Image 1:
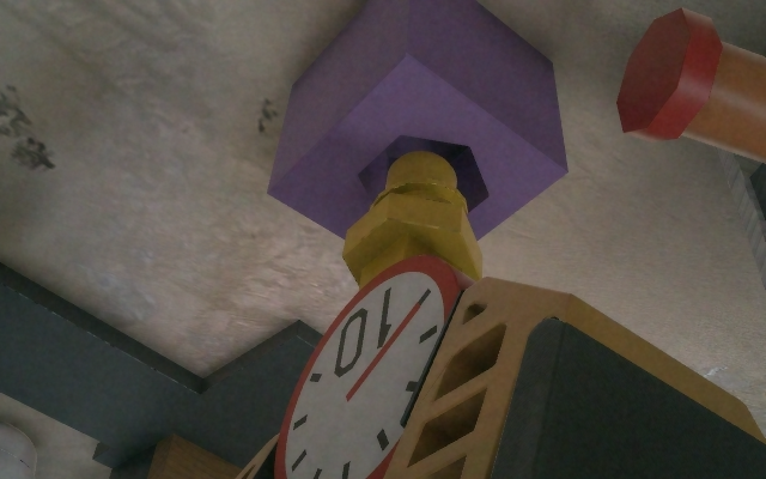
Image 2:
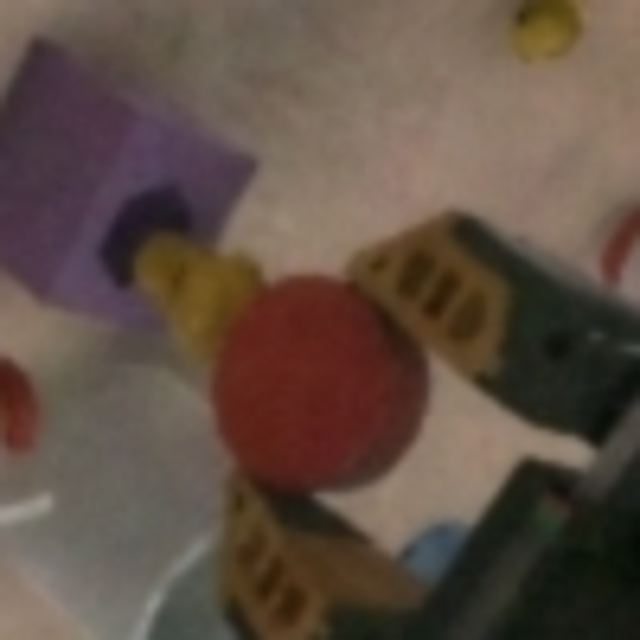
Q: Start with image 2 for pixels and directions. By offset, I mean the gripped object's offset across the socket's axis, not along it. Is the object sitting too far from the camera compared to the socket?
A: Yes
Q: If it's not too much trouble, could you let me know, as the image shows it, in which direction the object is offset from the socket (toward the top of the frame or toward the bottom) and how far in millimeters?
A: Toward the bottom of the frame, 2.7 mm
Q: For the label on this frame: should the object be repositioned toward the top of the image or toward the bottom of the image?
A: Top
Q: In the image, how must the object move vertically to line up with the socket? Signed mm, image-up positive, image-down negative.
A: +2.7 mm
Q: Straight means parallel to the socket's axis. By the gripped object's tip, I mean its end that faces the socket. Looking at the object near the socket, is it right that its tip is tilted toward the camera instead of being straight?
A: Yes
